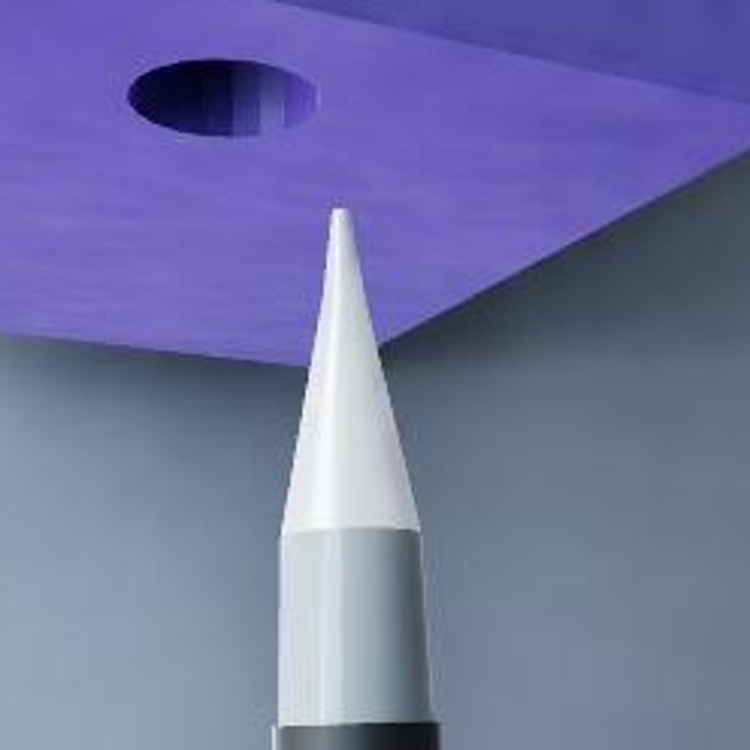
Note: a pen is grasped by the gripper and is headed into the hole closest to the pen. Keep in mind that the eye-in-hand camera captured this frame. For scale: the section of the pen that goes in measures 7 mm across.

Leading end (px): [341, 211]
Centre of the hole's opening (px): [224, 100]
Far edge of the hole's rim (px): [227, 137]
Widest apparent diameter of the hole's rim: 191 px
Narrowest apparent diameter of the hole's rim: 78 px
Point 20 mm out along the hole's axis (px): [227, 535]
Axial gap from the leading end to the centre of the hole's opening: 5.0 mm
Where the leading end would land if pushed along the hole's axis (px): [340, 100]
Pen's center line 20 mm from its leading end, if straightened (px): [342, 641]

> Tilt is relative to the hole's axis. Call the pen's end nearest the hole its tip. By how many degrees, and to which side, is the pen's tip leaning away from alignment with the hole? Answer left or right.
1.7 degrees, left

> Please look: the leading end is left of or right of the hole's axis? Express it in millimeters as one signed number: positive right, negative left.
5.5
